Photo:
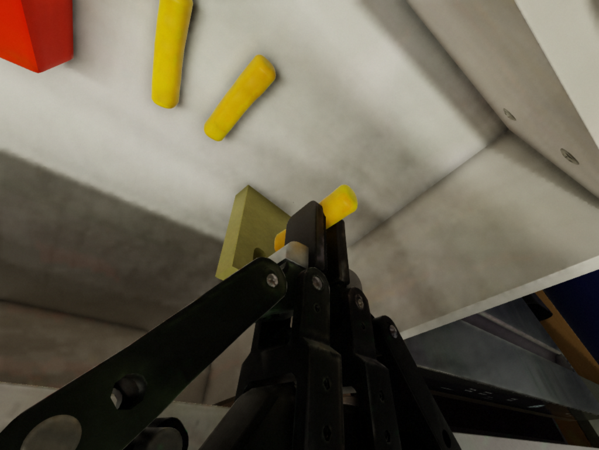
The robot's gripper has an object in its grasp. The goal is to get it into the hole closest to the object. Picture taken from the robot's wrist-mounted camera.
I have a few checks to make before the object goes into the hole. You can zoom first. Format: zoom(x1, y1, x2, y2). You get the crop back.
zoom(160, 150, 360, 350)
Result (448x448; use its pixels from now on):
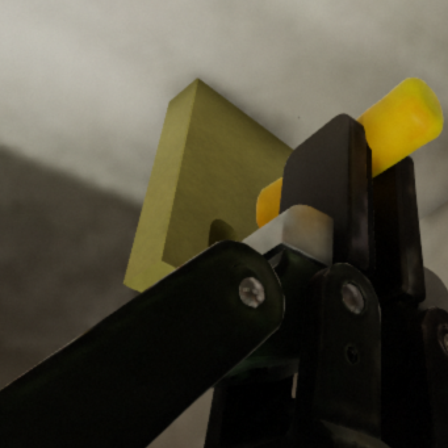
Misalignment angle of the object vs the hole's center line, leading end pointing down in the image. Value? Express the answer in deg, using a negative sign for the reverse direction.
3
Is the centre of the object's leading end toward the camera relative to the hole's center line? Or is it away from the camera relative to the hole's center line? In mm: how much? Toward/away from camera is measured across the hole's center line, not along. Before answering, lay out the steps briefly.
Leading end at [265, 219], hole at [224, 246]
Gap along the axis ≈ 23.9 mm
Pushed straight in, it lands at [203, 257]
Its miss has a component of 23.2 px toward the camera
Scale that way ≈ 2.45 px/mm
Offset = 23.2 / 2.45 = 9.5 mm
Final answer: toward, 9.5 mm
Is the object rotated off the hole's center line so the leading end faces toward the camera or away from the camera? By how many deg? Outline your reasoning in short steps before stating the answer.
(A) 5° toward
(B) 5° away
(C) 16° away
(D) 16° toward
If it were straight, the object would be seen about 54° from end-on
It's seen about 49° from end-on
Its rear end leans 54 - 49 = 5° toward the camera, so its leading end points away from the camera
Final answer: B
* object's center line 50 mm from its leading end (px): [420, 108]
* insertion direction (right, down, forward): [-0.74, 0.47, 0.48]
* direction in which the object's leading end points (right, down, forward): [-0.67, 0.50, 0.55]
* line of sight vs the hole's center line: 49°
